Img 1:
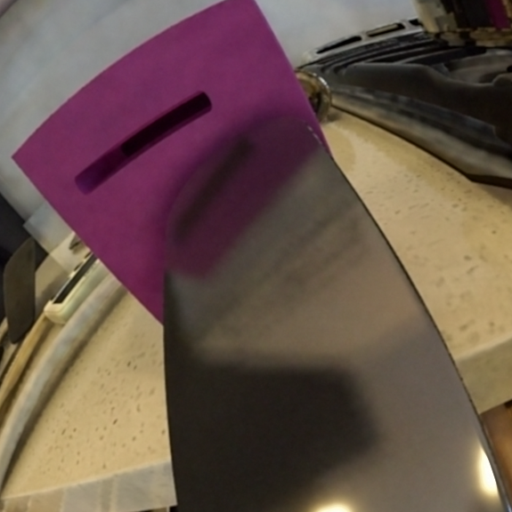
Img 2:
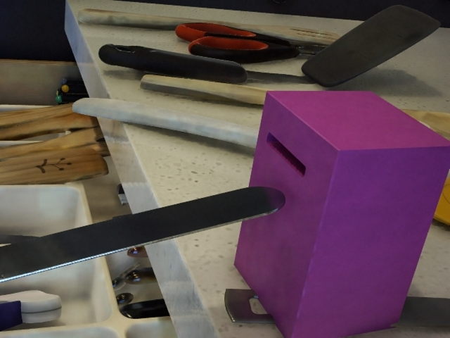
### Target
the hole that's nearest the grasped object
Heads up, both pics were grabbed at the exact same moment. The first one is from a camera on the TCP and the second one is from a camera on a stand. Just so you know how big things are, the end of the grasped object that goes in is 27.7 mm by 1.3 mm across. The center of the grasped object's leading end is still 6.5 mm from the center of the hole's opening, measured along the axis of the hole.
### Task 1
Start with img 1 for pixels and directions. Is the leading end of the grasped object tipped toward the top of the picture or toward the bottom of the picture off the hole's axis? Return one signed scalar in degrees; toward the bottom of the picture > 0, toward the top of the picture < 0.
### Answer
-15
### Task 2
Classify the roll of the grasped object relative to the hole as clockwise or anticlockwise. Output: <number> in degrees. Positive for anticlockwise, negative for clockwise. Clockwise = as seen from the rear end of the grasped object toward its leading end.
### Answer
11
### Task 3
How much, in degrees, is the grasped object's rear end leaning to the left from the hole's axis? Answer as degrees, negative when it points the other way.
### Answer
-1
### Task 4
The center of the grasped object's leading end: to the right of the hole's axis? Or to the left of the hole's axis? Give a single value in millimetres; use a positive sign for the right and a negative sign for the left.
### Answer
16.6
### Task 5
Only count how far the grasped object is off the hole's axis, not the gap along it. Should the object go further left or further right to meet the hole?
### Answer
left
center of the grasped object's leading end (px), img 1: (225,146)
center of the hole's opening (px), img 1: (138,142)
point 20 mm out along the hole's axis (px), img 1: (109,165)
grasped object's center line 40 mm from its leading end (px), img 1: (261,335)
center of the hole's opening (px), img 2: (285,154)
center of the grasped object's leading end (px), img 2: (282,193)
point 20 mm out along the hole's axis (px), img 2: (238,156)
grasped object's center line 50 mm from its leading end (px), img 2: (150,226)
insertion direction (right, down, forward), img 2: [0.91, -0.05, 0.41]
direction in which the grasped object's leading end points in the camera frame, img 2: [0.95, -0.22, 0.22]
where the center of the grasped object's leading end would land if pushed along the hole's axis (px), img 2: (297,192)
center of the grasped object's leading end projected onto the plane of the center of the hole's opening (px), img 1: (224,141)
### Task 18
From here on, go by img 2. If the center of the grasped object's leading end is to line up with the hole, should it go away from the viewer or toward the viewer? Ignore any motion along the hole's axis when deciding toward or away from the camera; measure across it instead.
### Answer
away
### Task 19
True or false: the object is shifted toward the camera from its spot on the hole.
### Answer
True
